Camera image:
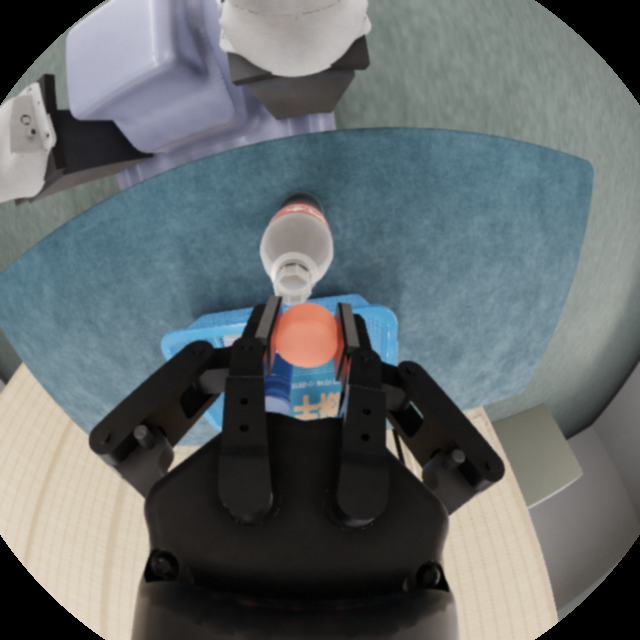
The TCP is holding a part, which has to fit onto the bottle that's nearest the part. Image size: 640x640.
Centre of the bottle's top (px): [292, 289]
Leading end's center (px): [307, 325]
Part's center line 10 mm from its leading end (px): [306, 338]
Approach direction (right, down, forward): [-0.05, -0.58, 0.81]
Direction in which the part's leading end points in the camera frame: [0.02, -0.57, 0.82]
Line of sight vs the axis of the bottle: 29.0°
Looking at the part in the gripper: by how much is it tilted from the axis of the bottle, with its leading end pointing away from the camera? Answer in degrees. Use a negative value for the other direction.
0.2
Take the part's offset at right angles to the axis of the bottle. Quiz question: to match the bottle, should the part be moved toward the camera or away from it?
Toward it
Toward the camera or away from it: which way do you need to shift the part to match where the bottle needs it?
Toward
